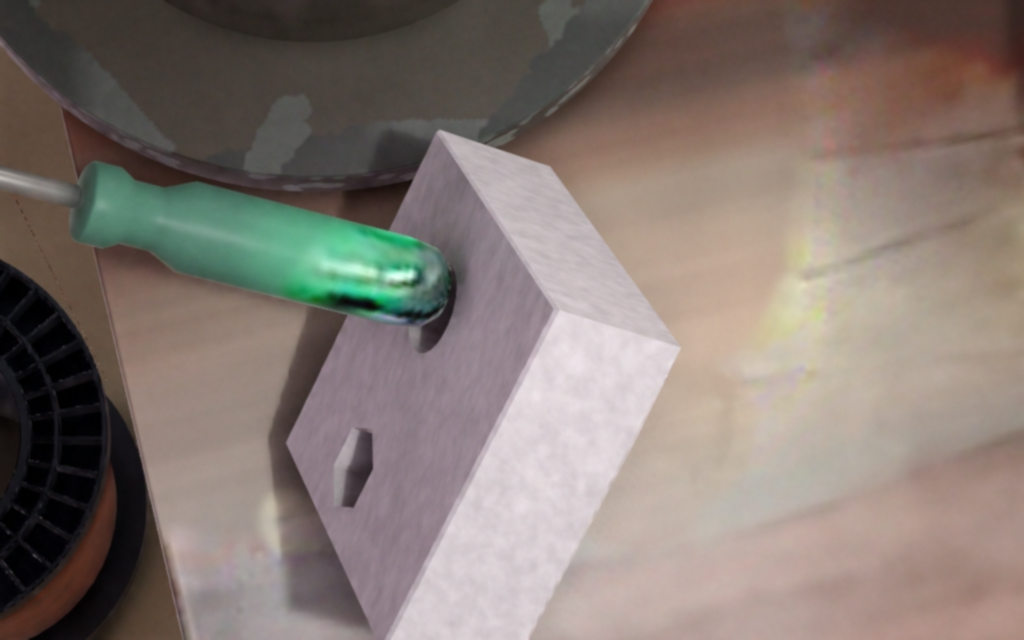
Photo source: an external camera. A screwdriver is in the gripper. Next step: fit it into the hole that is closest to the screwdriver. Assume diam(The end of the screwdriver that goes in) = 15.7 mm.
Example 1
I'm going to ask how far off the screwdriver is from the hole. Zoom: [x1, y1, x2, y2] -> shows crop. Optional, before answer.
[120, 10, 620, 510]
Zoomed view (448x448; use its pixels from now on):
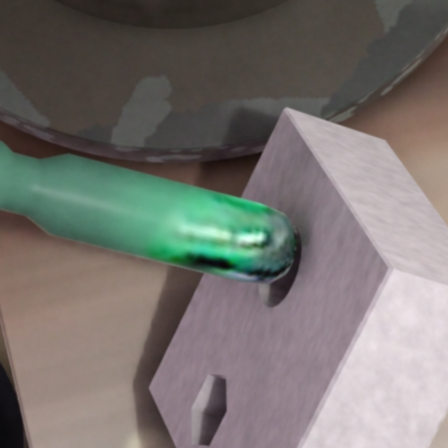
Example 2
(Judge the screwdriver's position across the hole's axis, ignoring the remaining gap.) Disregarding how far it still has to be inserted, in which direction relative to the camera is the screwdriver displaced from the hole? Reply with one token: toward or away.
toward
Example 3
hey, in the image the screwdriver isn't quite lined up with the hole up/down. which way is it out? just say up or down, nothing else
up
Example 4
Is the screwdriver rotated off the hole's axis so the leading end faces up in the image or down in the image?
Up
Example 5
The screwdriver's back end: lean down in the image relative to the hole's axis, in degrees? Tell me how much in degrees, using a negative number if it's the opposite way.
3
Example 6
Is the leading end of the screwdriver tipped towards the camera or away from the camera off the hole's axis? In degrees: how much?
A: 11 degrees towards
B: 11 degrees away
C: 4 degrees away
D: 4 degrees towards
D
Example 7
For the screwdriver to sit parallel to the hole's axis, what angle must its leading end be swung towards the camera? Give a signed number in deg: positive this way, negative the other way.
-4
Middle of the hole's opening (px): (279, 266)
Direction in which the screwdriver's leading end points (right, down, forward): [0.89, 0.22, 0.39]
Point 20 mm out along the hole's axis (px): (190, 239)
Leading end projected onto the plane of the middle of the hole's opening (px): (295, 254)
